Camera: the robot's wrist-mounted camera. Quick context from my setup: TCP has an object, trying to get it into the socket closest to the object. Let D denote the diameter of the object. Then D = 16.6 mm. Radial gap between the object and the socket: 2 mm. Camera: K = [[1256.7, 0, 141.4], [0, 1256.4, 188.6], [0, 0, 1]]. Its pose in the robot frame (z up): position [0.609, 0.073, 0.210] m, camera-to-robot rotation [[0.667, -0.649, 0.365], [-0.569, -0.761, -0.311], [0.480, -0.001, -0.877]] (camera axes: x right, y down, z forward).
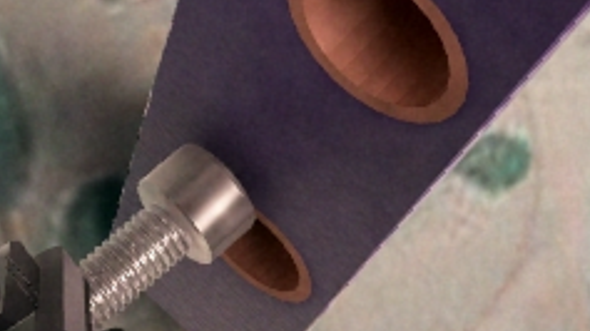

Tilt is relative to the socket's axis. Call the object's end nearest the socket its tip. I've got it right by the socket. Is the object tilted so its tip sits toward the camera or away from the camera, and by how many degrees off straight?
Tip toward the camera, 6°
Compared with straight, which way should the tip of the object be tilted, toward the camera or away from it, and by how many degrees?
Away from the camera, 6°
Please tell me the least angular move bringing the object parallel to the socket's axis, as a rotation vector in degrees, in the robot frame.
[0, 7, 2]
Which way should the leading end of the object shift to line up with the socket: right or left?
right
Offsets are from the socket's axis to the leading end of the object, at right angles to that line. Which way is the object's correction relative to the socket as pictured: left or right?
Right
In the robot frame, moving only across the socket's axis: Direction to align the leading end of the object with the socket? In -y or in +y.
-y
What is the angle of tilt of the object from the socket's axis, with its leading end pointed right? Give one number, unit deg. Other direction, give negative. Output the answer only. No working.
4
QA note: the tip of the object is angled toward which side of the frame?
Right
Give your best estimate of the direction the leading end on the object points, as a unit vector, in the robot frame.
[0.99, -0.03, 0.12]
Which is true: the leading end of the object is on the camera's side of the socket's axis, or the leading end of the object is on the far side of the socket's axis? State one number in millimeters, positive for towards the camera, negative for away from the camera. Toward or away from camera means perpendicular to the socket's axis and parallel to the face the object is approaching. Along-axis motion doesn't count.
13.0
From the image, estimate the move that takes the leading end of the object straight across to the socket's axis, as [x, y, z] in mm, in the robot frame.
[0.0, -14.9, -7.7]
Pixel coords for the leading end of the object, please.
(220, 183)
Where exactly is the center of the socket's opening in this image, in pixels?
(250, 246)
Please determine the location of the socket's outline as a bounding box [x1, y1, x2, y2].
[203, 199, 299, 292]
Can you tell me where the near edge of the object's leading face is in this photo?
(231, 169)
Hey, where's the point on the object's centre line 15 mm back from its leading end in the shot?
(150, 243)
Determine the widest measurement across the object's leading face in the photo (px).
106
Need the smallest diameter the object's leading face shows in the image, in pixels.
34
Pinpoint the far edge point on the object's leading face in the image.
(210, 195)
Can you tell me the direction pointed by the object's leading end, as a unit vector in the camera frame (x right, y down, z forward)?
[0.74, -0.62, 0.27]
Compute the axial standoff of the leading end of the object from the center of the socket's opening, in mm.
1.4
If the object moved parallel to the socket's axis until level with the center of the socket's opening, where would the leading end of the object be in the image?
(226, 177)
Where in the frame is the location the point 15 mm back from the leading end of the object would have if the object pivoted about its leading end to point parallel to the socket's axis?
(156, 246)
